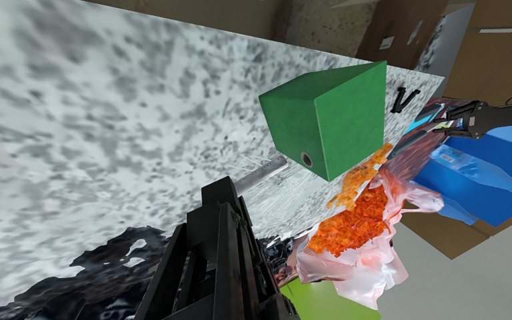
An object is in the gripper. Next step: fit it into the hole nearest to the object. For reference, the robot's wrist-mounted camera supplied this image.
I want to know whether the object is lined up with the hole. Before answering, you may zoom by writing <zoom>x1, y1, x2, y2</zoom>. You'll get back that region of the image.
<zoom>220, 100, 340, 220</zoom>
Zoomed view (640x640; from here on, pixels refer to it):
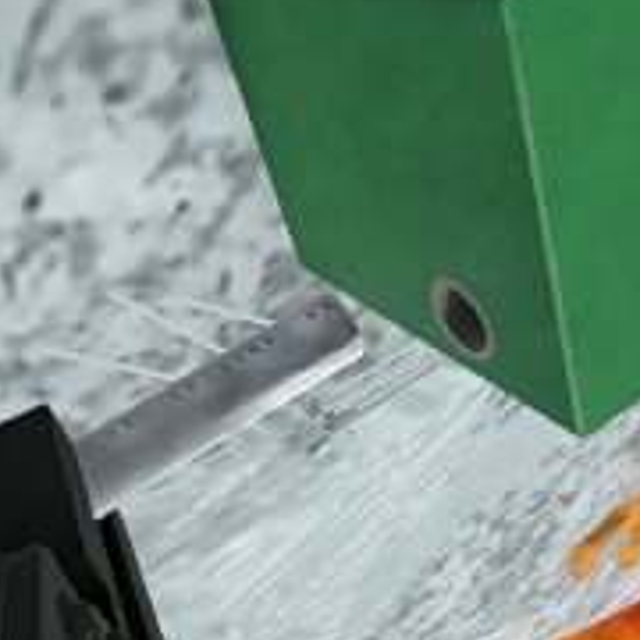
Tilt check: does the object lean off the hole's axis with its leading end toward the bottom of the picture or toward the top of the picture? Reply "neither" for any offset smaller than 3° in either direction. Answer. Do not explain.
neither
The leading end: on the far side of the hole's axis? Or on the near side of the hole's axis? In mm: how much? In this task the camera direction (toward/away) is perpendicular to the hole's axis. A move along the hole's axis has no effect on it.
6.1 mm to the near side
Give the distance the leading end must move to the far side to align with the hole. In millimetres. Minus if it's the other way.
+6.1
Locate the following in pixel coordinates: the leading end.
(341, 323)
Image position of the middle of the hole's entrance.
(461, 319)
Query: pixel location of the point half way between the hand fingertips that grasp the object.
(13, 478)
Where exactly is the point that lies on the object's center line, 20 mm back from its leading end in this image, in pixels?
(184, 419)
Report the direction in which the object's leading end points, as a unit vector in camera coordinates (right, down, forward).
[0.85, -0.49, 0.19]
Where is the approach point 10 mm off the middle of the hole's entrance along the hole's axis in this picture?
(392, 361)
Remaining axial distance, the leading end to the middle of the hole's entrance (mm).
14.8 mm
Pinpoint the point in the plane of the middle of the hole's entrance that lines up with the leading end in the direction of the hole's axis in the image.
(450, 259)
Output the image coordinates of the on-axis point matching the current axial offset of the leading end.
(357, 382)
